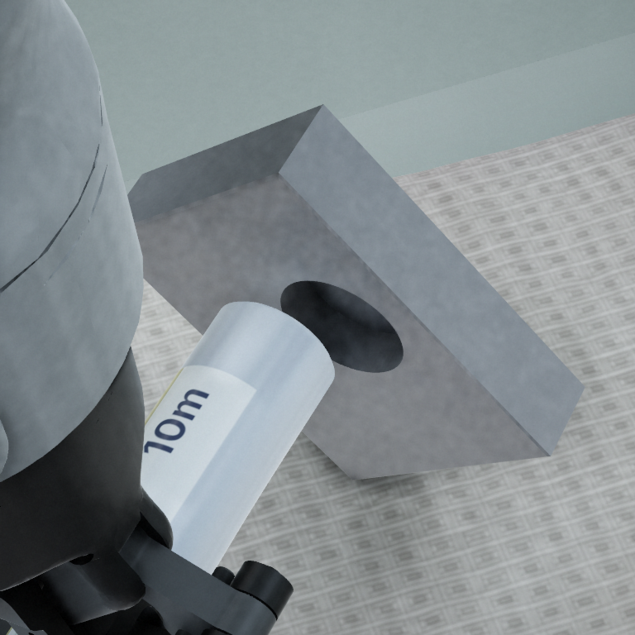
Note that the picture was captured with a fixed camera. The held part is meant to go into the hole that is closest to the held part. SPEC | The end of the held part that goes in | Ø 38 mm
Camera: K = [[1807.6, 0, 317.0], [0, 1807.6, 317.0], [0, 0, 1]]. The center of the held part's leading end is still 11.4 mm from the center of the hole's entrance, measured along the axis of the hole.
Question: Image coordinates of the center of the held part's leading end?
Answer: (278, 343)
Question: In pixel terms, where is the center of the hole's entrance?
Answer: (341, 327)
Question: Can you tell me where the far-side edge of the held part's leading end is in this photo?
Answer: (263, 369)
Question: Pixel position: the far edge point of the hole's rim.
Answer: (323, 355)
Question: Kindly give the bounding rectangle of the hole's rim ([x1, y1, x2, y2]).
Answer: [280, 280, 403, 372]
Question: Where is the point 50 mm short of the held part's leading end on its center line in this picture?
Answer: (190, 480)
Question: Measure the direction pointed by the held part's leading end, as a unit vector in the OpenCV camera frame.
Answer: [0.47, -0.74, 0.49]
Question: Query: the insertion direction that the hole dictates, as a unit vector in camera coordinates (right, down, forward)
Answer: [0.45, -0.74, 0.50]
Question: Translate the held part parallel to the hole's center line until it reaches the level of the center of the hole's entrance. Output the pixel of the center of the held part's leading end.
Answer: (296, 313)
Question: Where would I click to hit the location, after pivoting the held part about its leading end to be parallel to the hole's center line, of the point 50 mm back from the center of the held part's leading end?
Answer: (192, 481)
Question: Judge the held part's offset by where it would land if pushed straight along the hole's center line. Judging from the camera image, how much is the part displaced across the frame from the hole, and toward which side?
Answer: 13.1 mm toward the left
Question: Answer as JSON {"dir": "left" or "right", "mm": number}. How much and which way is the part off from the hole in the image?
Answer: {"dir": "left", "mm": 13.1}
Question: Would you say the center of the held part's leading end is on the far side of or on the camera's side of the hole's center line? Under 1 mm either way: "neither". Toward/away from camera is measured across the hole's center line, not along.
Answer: Far side
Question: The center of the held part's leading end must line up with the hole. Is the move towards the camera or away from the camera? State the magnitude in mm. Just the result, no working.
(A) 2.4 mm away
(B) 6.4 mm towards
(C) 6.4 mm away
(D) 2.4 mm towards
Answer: B
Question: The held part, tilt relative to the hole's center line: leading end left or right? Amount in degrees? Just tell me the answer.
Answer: Right, 1°
